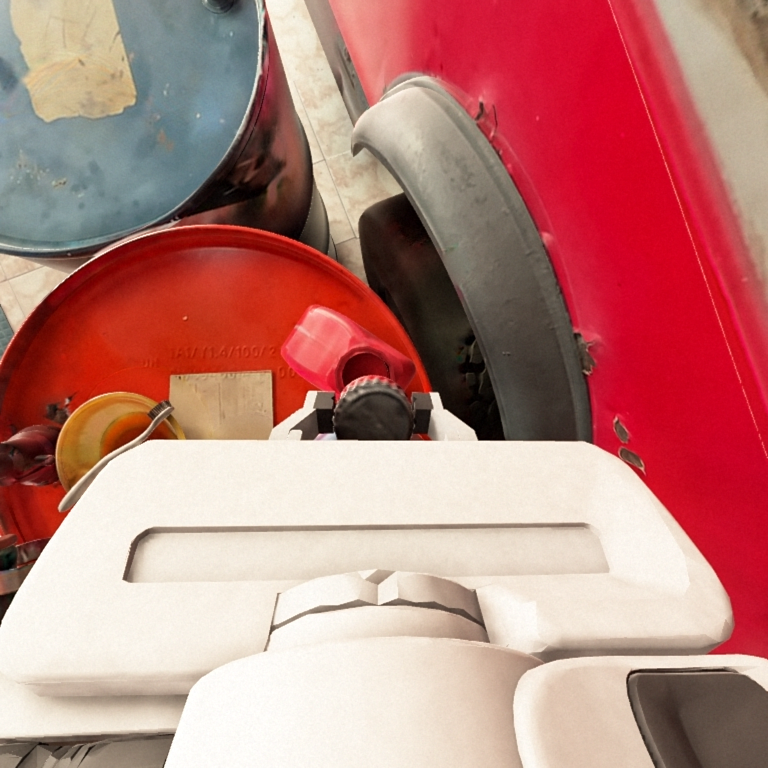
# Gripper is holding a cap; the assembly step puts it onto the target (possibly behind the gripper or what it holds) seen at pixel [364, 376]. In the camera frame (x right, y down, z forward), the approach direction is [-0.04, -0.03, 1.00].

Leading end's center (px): [373, 413]
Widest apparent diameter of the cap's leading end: 76 px
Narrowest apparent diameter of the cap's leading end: 74 px
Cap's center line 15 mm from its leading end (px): [373, 419]
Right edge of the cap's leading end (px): [411, 412]
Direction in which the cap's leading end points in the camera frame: [-0.04, -0.12, 0.99]
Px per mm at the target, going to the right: 1.6

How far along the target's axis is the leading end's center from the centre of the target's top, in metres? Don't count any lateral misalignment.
Hard to tell when looking along the axis: roughly 0.0000 to 0.0210 m. A look from the side would settle it.
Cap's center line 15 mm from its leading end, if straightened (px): [373, 416]
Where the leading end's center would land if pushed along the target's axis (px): [373, 410]

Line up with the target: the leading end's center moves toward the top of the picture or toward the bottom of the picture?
Up

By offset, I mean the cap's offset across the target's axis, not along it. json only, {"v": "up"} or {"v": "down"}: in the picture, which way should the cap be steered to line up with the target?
{"v": "up"}

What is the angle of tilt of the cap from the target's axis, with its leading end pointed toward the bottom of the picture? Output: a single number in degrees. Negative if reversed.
-5.2
